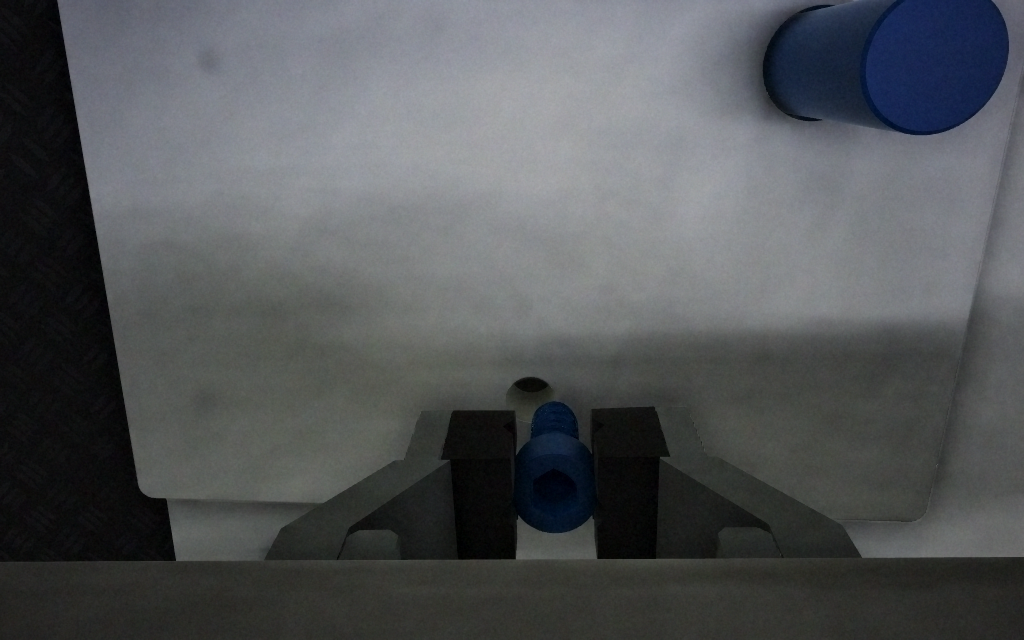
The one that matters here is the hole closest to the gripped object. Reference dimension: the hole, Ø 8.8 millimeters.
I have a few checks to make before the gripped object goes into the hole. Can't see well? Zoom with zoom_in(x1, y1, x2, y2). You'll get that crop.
zoom_in(460, 340, 670, 550)
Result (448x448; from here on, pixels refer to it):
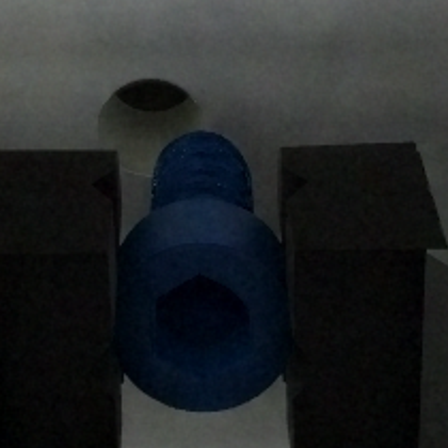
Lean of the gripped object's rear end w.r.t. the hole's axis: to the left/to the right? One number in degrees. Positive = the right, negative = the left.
-1.0
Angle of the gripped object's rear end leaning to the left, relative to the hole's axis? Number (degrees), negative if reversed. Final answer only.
1.0
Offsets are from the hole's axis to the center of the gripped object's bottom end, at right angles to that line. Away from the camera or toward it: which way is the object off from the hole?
away
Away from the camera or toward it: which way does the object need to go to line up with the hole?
toward
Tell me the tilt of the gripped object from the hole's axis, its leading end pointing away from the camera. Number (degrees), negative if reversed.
4.9
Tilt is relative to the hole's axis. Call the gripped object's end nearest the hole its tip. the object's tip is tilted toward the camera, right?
no
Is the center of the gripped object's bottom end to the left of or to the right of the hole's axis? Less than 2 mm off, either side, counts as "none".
right
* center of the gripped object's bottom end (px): (201, 177)
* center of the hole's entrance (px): (150, 128)
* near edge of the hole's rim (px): (150, 80)
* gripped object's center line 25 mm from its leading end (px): (201, 311)
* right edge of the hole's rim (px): (202, 128)
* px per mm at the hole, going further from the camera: 10.7
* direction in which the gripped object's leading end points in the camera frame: [0.06, -0.23, 0.97]
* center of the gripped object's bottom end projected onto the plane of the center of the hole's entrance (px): (201, 158)
